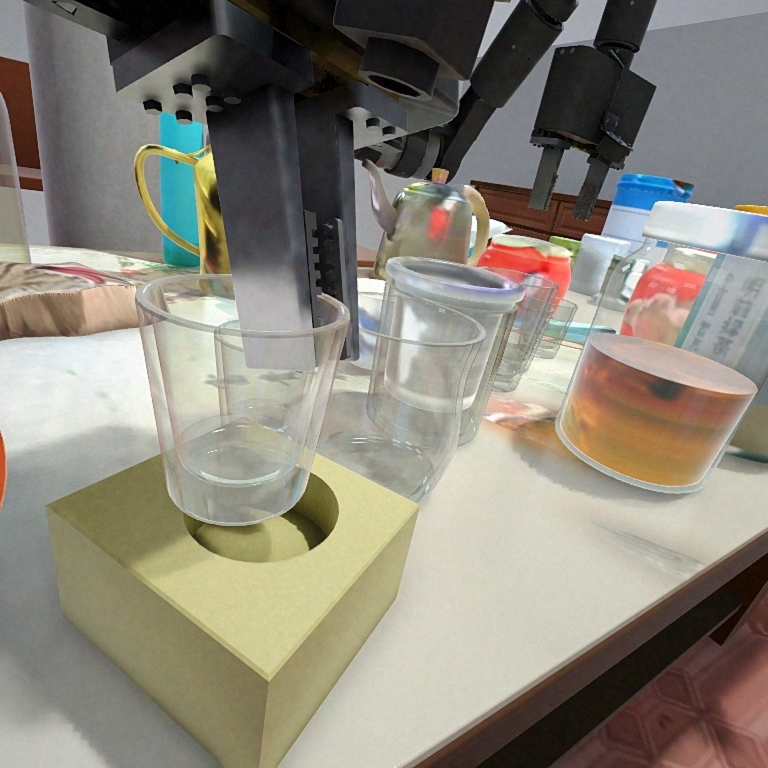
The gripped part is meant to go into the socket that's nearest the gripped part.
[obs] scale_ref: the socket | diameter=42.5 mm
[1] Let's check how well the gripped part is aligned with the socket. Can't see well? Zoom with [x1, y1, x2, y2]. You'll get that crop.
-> [70, 290, 460, 680]
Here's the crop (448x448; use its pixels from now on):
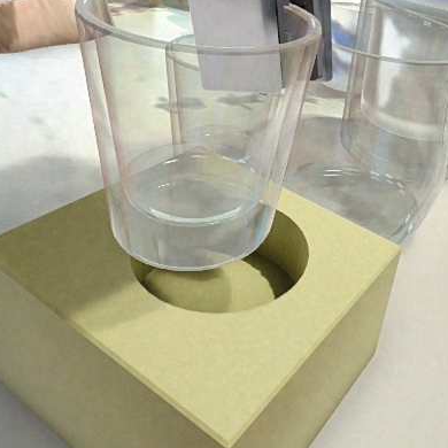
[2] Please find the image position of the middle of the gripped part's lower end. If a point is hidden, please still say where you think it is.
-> (195, 221)
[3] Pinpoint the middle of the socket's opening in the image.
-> (223, 246)
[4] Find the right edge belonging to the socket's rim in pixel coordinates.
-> (308, 246)
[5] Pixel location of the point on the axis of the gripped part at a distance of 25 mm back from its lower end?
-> (200, 133)
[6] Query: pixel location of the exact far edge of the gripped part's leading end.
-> (199, 179)
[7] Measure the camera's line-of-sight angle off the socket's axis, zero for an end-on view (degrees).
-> 50°
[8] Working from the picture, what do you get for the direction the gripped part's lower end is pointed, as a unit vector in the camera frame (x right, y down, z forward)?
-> [-0.17, 0.90, 0.40]
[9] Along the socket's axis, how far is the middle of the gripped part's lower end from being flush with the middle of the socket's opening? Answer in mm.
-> 3 mm
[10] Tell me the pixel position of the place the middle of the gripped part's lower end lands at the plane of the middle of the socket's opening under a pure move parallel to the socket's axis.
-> (194, 232)
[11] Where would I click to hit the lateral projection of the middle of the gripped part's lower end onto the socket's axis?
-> (224, 235)
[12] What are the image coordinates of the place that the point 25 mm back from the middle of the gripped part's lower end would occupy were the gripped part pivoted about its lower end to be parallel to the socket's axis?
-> (200, 133)
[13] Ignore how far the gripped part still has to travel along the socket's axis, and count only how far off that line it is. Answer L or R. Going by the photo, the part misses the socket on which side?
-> L
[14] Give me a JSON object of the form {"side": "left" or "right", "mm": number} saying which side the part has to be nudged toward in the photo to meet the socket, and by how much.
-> {"side": "right", "mm": 7}
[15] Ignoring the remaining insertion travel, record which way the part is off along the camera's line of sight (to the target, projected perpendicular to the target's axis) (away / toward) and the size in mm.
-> Away, 6 mm
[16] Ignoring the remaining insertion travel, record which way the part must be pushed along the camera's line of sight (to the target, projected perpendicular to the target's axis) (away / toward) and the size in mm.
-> Toward, 6 mm
